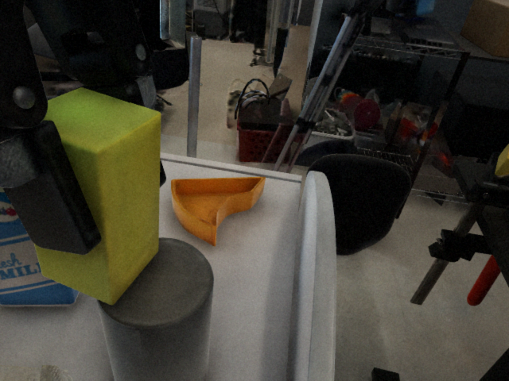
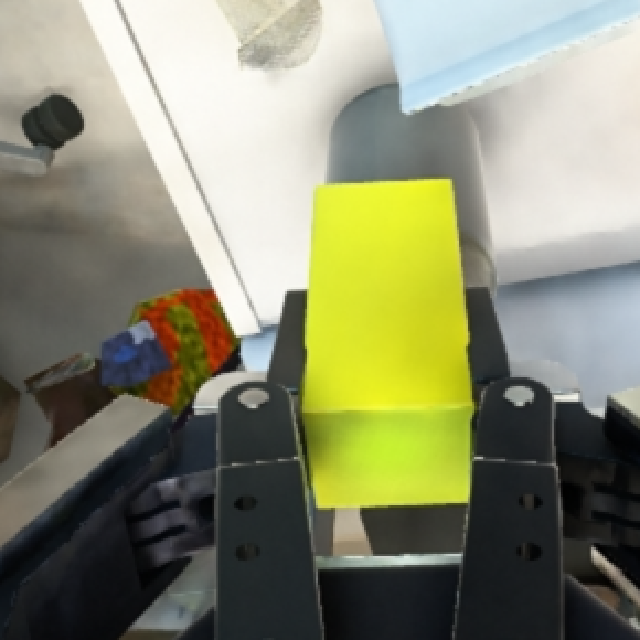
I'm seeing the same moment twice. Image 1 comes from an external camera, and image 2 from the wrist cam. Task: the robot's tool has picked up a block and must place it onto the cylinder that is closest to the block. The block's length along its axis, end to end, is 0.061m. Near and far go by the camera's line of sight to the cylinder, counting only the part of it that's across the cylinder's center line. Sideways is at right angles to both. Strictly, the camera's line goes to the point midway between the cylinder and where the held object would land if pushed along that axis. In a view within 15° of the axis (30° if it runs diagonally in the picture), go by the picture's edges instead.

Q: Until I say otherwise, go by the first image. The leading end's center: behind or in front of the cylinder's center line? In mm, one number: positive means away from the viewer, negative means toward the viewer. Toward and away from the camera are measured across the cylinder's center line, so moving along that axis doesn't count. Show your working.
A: The first image: leading end at [104, 262], cylinder at [155, 277]
The second image: leading end at [386, 230], cylinder at [405, 287]
Let g be the gap along the axis, d the offset away from the first image's camera, and s the offset to the right in the first image
s ≈ -17.1 mm
In the first image it looks 8.1 mm out along the axis: 0.66 g + 0.75 d + 0.07 s = 8.1
In the second image it looks -12.6 mm out along the axis: 0.66 g - 0.5 d + 0.56 s = -12.6
Solving: g = 2.9 mm, d = 9.9 mm
Answer: 9.9
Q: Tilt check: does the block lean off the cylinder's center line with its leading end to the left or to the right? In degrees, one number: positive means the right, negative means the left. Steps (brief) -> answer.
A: Leading end at [104, 262]
50 mm back along its center line: [91, 148]
If it were straight, that would be at [81, 146]
The difference has a component of 10.7 px to the right
At about 3.67 px/mm, that's 10.7 / 3.67 = 2.9 mm
Its back end leans asin(2.9 / 50) = 3° that way, so its leading end points to the left
Answer: -3
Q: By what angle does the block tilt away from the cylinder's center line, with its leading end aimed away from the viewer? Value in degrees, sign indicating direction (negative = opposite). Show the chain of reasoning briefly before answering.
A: If it were straight, the block would be seen about 45° from end-on
It's seen about 43° from end-on
Its back end leans 45 - 43 = 2° toward the viewer, so its leading end points away from the viewer
Answer: 2
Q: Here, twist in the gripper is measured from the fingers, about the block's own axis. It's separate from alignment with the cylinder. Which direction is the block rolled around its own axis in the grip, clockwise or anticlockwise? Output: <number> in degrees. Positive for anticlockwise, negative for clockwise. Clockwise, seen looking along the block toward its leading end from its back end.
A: 1
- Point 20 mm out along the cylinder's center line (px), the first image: [152, 239]
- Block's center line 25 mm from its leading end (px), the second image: [388, 312]
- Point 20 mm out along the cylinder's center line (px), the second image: [406, 347]
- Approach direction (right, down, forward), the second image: [0.02, -0.61, 0.79]
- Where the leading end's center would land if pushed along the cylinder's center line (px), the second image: [386, 223]
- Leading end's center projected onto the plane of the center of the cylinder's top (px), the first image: [105, 268]
